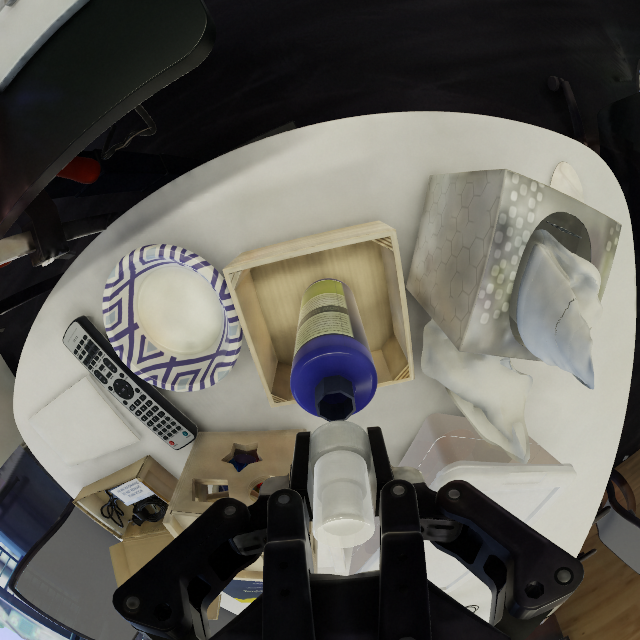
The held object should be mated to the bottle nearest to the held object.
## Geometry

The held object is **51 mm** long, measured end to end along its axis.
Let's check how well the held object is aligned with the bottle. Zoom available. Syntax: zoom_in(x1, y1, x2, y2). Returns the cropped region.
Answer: zoom_in(200, 330, 460, 590)
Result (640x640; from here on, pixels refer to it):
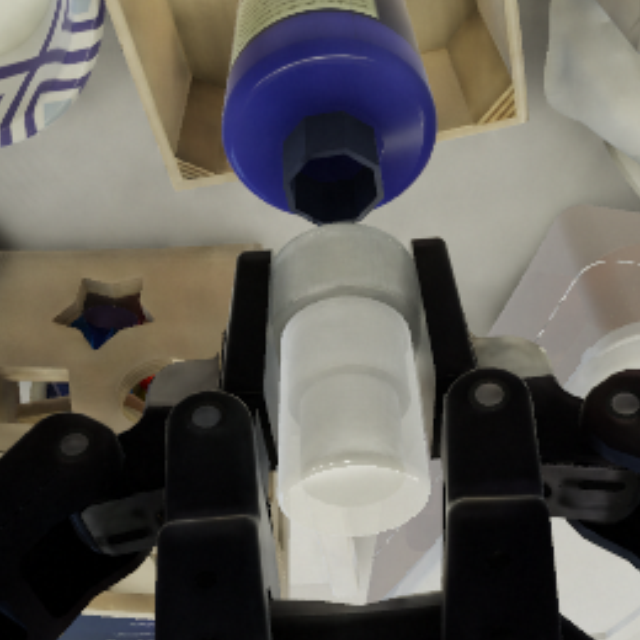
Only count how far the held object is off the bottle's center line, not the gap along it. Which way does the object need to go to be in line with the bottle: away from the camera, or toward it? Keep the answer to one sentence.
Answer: It needs to go toward the camera.
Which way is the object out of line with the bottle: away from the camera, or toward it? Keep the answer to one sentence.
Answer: It is out of line away from the camera.
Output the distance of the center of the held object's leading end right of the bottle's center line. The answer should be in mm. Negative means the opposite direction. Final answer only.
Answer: 0
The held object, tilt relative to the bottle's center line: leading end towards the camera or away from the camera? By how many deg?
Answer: 4° away
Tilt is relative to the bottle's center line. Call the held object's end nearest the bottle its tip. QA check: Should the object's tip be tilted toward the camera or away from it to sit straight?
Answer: The tip should be tilted 4° toward the camera.
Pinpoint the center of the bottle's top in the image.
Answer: (334, 189)
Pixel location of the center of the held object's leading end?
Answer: (342, 279)
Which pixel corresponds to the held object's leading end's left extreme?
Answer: (269, 283)
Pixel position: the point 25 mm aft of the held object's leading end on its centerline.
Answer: (347, 375)
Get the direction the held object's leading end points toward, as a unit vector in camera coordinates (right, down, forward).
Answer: [0.01, -0.32, 0.95]
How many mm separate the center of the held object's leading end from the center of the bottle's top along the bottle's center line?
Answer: 24 mm
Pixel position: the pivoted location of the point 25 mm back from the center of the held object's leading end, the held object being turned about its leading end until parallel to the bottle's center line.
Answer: (349, 381)
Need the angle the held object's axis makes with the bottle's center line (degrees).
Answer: 4
